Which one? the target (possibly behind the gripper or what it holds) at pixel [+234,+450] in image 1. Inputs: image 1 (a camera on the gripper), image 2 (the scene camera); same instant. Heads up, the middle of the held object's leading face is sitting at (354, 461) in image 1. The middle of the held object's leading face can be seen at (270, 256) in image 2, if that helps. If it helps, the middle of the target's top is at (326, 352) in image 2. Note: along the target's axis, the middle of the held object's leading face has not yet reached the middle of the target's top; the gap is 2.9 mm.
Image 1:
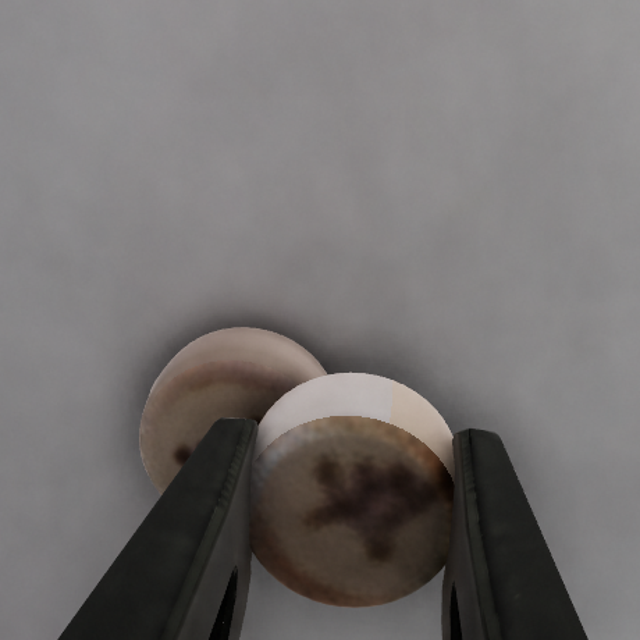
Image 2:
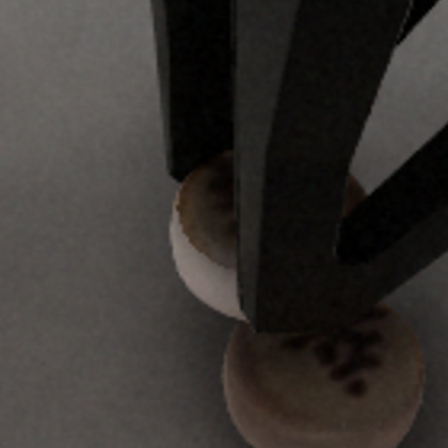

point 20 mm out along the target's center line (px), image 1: (195, 568)
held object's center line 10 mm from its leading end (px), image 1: (349, 518)
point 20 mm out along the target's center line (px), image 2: (339, 246)
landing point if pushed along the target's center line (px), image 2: (269, 270)
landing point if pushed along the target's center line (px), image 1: (356, 446)
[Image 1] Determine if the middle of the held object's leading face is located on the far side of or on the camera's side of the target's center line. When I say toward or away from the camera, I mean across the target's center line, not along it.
camera's side
